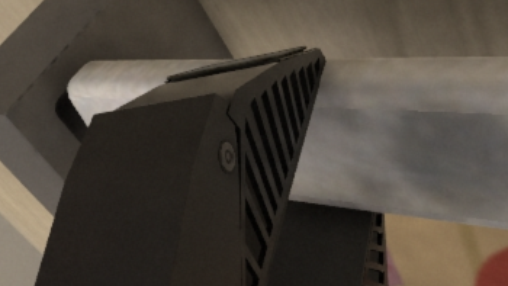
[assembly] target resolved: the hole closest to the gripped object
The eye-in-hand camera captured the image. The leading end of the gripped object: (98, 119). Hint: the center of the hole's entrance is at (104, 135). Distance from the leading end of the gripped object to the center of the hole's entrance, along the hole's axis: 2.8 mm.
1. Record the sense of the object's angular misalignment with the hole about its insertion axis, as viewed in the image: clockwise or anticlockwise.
clockwise
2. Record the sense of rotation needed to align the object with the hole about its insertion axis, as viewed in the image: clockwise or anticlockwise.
anticlockwise
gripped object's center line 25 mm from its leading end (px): (158, 123)
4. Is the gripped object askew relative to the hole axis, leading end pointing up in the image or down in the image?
down
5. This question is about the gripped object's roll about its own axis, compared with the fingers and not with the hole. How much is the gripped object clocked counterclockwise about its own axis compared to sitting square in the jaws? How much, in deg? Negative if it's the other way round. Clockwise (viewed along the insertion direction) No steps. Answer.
-5
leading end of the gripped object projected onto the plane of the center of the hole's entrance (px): (93, 118)
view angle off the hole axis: 37°
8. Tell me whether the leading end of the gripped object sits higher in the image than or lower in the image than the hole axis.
higher
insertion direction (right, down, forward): [-0.66, -0.13, 0.74]
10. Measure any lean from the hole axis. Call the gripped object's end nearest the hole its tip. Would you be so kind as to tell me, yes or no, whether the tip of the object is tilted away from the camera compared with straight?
No
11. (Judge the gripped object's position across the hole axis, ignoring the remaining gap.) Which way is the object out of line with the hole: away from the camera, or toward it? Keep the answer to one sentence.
It is out of line toward the camera.
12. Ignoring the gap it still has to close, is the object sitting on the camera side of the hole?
Yes
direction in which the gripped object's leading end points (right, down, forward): [-0.74, -0.07, 0.66]
